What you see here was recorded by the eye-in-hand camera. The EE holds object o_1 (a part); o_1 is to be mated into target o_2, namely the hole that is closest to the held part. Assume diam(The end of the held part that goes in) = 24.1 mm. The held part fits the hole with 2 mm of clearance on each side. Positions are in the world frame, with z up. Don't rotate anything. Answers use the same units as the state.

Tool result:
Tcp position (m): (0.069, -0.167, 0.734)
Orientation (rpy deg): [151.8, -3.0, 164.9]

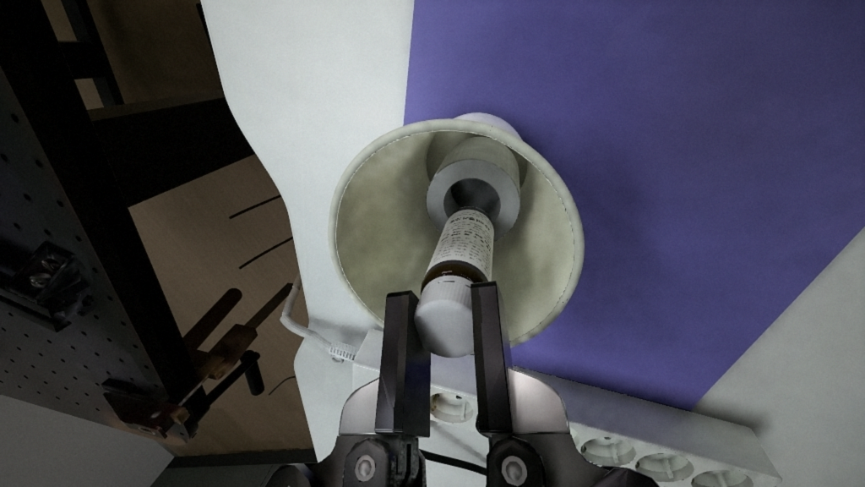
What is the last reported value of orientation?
[151.8, -3.0, 164.9]
